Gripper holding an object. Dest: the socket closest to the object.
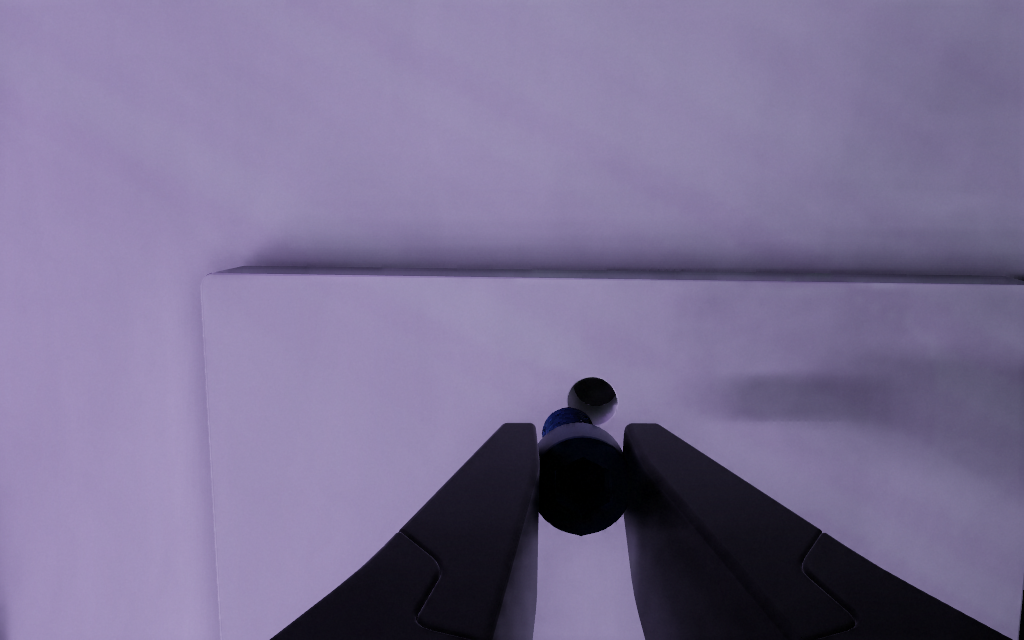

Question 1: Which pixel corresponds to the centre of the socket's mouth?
[592, 401]

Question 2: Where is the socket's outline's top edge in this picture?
[592, 377]

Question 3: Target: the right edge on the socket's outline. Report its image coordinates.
[617, 402]

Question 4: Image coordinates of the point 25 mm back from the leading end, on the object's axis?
[580, 479]

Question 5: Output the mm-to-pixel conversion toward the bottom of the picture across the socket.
5.4

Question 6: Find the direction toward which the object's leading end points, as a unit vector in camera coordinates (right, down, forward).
[0.00, -0.11, 0.99]

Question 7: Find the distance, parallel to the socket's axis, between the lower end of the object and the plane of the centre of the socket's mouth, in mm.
Can't tell exactly from nearly end-on: roughly 20 to 37 mm. A side view would help.

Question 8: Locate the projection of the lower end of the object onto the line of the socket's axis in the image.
[584, 443]

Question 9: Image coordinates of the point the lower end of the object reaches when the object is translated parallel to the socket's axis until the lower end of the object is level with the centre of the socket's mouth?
[578, 392]

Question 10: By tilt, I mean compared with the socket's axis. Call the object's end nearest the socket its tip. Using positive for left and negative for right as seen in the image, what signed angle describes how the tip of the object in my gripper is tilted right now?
8°

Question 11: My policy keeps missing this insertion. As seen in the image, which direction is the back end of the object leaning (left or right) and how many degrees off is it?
Right, 8 degrees

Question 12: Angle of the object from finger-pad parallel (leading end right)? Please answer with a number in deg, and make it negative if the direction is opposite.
1

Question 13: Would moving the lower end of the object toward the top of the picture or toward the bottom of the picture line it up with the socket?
down

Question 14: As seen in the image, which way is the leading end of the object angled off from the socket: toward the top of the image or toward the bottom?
bottom

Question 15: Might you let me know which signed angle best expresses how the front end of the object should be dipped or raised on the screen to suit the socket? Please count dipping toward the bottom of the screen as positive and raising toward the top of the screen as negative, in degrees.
-3°

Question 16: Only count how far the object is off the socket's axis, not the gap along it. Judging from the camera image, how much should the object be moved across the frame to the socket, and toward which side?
2.6 mm toward the right

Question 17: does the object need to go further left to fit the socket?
no
